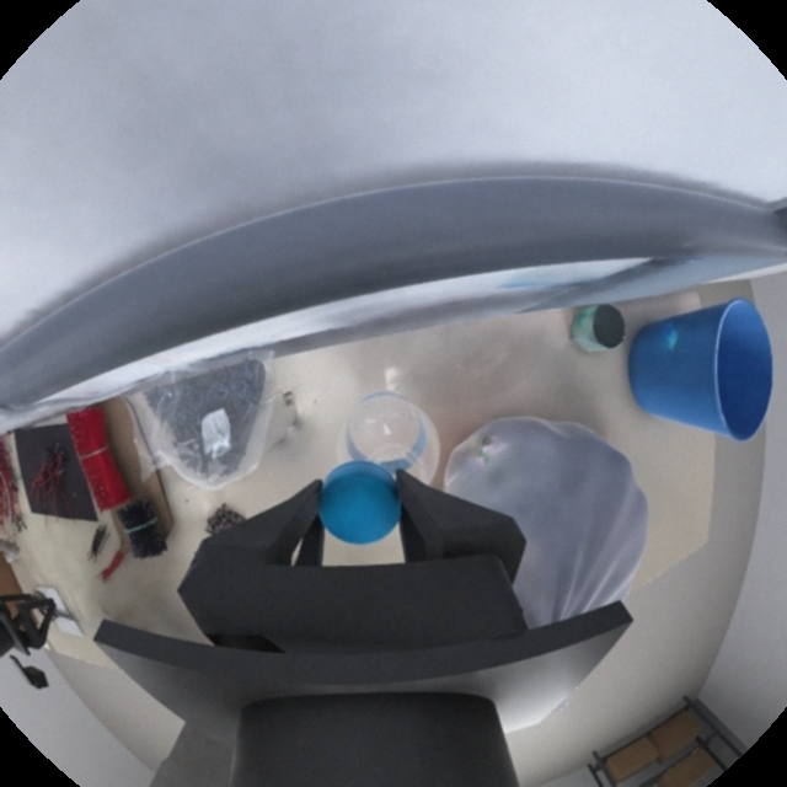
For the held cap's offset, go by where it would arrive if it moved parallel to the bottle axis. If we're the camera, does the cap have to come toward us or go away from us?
toward us

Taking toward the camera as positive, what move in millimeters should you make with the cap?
3.3 mm

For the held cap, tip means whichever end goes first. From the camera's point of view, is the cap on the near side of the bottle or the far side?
The far side.

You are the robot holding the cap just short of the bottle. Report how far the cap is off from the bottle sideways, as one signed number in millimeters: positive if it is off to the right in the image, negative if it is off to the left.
-15.1 mm

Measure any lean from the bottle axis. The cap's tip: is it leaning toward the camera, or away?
toward

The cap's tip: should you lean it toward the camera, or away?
away
